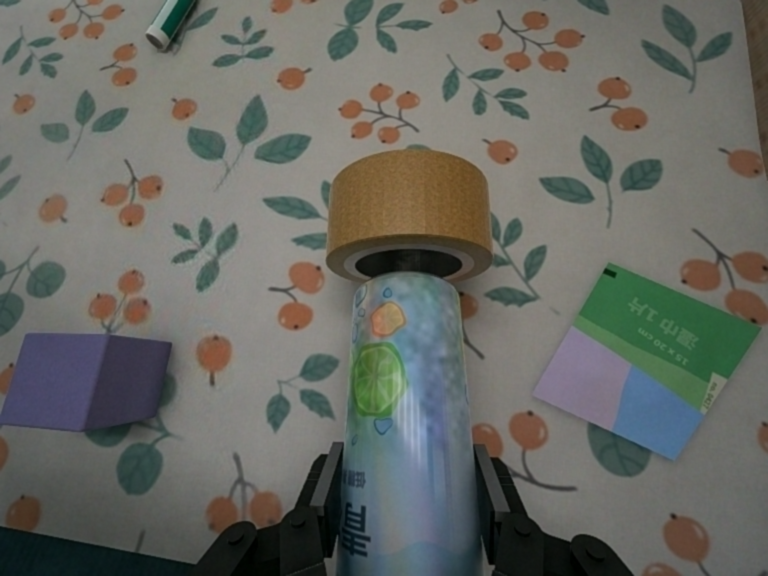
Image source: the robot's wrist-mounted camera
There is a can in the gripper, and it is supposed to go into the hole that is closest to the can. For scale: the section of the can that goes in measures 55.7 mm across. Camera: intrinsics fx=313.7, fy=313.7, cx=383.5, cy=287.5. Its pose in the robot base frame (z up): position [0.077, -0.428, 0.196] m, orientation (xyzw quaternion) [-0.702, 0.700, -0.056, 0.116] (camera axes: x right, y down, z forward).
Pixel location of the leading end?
(405, 291)
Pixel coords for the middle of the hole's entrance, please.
(408, 268)
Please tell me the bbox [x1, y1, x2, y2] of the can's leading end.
[359, 269, 453, 309]
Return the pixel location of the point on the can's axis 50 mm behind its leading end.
(406, 387)
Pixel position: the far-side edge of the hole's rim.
(407, 281)
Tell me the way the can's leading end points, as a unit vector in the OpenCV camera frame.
[0.02, -0.90, 0.43]
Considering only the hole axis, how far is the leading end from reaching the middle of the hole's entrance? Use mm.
12.1 mm
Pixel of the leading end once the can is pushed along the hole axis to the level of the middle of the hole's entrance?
(405, 270)
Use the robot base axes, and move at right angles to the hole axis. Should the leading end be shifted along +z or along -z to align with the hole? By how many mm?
+z, 4.5 mm
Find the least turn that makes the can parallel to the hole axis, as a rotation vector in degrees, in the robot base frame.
[0, -12, 0]
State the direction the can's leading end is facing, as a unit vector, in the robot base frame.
[0.98, 0.01, -0.21]
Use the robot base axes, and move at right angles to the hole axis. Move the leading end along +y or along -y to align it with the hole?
-y
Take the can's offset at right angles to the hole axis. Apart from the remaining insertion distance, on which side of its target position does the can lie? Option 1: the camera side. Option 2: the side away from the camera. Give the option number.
2
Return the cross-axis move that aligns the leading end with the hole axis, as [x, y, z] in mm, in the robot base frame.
[0.0, -1.2, 4.5]
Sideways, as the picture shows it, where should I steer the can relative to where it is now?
Further right
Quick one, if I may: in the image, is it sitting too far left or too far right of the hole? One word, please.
left
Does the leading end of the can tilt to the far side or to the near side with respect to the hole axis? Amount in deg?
Far side, 12 degrees
